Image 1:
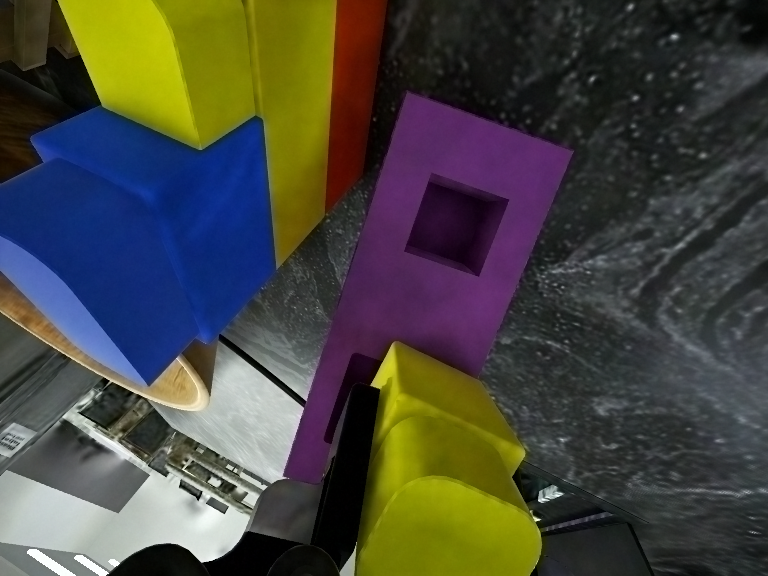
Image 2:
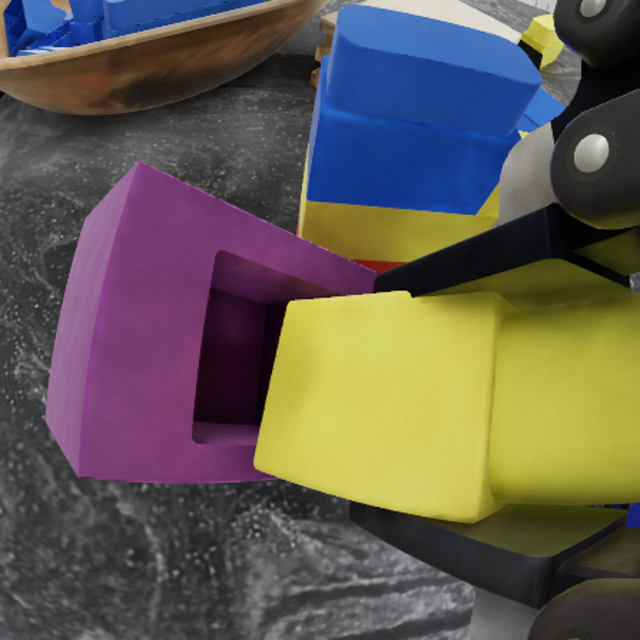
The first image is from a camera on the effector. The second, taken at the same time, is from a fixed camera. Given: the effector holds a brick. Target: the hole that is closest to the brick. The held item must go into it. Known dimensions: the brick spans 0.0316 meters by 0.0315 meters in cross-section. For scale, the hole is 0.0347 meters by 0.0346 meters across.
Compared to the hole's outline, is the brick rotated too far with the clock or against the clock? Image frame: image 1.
with
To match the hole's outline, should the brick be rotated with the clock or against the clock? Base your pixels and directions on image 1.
against
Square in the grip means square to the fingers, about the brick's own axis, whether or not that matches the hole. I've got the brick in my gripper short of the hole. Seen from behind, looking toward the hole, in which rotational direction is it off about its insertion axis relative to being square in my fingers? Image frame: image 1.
Clockwise
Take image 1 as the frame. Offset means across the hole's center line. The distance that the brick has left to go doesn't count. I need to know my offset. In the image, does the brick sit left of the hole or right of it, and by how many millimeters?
Right of it, 9.9 mm
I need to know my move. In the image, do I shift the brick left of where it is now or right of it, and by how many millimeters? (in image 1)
Left of it, 9.9 mm
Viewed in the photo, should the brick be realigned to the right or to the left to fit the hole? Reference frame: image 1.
Left
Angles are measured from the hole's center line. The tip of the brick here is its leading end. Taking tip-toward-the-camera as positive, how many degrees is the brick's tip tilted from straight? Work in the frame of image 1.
-2 degrees
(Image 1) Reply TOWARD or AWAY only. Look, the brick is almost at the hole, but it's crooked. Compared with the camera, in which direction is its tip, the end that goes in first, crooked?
AWAY
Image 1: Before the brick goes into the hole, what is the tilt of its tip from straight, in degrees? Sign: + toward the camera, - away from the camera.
-2°
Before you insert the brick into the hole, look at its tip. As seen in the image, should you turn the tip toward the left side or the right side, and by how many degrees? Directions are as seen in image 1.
The right side, 2 degrees
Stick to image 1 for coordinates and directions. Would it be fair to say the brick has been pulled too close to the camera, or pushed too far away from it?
pulled
